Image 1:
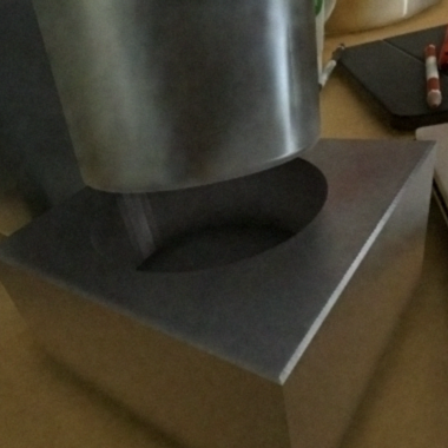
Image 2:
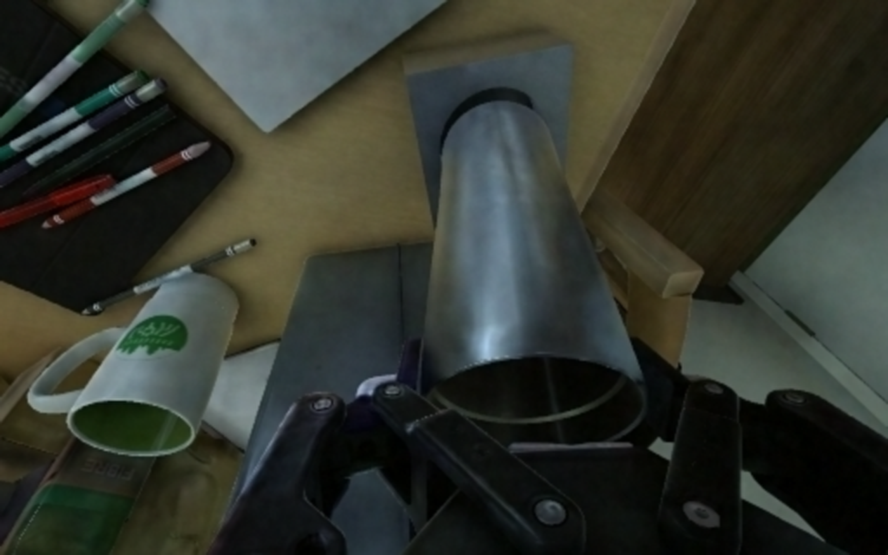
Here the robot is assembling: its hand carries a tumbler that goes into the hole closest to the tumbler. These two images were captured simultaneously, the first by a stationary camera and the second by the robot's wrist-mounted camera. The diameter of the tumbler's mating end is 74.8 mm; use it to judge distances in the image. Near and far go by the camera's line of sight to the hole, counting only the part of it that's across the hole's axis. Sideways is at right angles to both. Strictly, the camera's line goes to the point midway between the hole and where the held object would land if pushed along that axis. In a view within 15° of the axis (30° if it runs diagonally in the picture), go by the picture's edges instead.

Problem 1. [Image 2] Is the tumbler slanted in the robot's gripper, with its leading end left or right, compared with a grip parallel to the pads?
right

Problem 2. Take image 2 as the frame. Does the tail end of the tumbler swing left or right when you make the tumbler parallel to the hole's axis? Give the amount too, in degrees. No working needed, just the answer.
10 deg right

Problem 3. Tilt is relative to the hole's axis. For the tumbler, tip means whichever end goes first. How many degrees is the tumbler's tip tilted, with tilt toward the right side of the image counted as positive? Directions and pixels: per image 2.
10°

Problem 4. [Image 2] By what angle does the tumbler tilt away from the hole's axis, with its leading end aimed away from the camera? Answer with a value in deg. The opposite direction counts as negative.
0

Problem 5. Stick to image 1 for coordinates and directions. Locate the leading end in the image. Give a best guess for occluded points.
(198, 157)

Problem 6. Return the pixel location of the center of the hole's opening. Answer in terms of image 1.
(202, 199)

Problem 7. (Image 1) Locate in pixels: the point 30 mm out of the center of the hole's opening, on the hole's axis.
(182, 111)

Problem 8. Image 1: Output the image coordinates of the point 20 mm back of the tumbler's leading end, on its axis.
(187, 92)

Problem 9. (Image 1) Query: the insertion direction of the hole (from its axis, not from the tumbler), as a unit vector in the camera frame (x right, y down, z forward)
[0.24, 0.80, 0.54]

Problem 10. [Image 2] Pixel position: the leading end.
(496, 154)

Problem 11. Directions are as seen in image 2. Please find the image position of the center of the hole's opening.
(494, 146)

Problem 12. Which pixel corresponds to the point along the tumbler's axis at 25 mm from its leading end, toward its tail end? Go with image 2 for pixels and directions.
(498, 173)

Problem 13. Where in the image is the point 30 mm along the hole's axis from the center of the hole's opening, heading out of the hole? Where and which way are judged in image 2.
(504, 164)

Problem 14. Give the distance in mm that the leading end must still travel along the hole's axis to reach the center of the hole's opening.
14.3 mm

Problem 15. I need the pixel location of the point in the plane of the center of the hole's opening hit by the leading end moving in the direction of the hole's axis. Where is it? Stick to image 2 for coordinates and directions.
(492, 146)

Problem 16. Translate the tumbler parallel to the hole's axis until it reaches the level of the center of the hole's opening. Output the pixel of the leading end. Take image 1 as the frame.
(206, 196)
